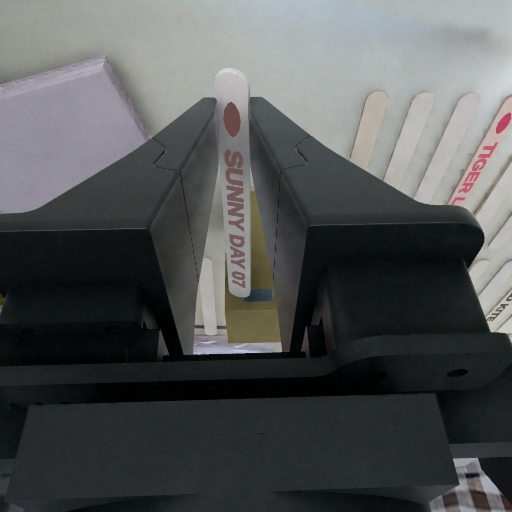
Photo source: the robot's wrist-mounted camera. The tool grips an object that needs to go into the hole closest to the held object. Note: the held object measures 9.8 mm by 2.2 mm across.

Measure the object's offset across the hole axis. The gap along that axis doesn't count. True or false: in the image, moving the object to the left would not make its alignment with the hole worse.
False
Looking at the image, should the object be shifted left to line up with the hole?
No
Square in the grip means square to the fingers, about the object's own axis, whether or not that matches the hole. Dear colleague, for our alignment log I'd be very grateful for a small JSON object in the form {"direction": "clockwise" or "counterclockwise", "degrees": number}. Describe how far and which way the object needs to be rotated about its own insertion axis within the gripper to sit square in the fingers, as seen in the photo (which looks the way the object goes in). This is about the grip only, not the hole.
{"direction": "counterclockwise", "degrees": 15}
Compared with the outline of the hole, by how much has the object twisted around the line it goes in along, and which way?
Clockwise, 14°.
